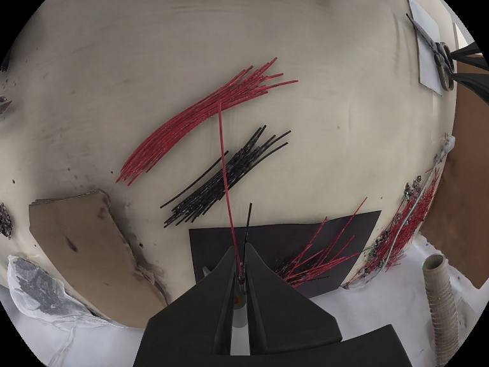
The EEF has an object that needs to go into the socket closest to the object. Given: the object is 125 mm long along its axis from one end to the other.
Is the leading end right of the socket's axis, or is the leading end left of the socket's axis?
Right
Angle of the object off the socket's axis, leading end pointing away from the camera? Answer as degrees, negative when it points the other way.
-5
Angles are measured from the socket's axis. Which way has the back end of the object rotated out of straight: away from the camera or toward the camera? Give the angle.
Away from the camera, 5°
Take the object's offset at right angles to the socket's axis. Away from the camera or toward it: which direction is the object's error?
Away from the camera.
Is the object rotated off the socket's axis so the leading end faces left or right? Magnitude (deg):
0°
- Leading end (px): (243,291)
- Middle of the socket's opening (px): (234,299)
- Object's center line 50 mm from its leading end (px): (236,239)
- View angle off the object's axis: 37°
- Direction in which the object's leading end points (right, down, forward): [0.07, 0.93, 0.35]
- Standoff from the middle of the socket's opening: 0 mm
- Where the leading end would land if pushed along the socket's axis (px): (243,291)
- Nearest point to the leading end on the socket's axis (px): (234,299)
